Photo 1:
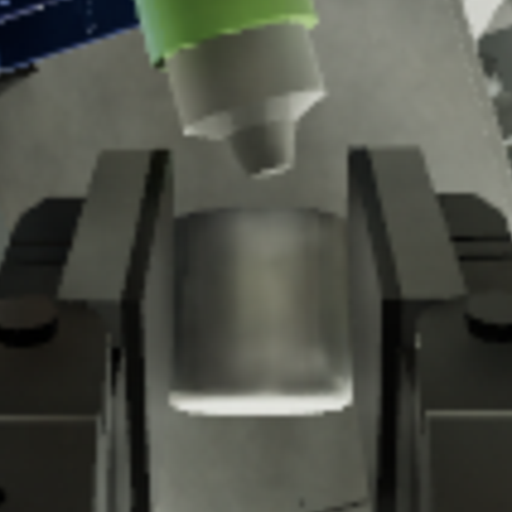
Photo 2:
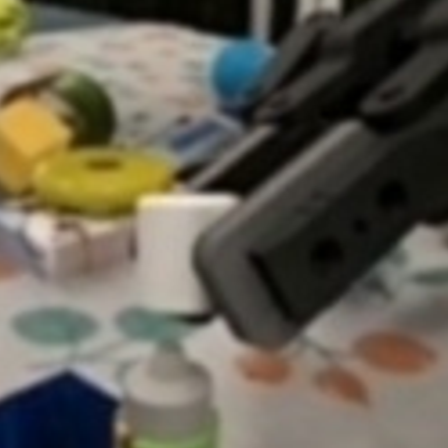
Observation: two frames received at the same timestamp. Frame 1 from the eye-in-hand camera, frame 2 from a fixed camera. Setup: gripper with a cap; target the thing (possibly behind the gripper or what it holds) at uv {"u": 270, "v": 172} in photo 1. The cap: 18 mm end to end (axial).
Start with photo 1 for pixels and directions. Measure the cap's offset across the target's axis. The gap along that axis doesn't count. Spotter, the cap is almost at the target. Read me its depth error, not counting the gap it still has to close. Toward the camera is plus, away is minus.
+5.2 mm
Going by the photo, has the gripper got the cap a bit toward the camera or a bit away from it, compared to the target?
A bit toward the camera, 5.2 mm.
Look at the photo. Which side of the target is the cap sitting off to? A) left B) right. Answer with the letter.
A
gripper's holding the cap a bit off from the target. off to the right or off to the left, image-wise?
to the left
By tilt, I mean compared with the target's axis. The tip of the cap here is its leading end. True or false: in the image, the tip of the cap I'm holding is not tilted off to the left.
True
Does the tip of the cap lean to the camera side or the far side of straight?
It leans to the far side, by 8°.
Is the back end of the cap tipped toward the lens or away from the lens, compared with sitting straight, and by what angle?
Toward the lens, 8°
